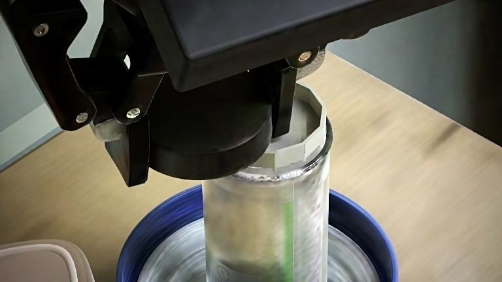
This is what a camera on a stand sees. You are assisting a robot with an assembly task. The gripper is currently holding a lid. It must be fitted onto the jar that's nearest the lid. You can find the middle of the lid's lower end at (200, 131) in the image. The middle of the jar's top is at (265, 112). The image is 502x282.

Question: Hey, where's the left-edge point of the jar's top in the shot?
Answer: (203, 114)
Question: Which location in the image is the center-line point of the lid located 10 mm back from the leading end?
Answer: (199, 109)
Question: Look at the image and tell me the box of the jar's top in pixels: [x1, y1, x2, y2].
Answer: [203, 74, 325, 153]
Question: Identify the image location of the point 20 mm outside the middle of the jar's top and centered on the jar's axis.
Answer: (264, 68)
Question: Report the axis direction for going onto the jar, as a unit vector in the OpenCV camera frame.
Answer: [0.02, 0.75, 0.66]
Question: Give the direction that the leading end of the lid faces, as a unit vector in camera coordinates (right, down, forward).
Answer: [0.02, 0.74, 0.67]
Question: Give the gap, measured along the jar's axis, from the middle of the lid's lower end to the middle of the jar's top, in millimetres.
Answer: 2.9 mm
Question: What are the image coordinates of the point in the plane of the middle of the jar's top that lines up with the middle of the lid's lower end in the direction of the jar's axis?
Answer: (200, 137)
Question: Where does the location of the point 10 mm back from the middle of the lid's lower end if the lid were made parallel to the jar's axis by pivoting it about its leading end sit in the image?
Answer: (199, 109)
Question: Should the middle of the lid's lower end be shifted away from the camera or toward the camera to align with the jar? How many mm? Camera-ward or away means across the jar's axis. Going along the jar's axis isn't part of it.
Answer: away, 12.3 mm
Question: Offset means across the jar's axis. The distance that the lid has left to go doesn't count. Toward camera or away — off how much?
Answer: 12.3 mm toward the camera.
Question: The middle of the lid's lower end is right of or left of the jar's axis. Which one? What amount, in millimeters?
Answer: left, 23.1 mm
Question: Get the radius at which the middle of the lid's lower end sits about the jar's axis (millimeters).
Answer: 26.1 mm
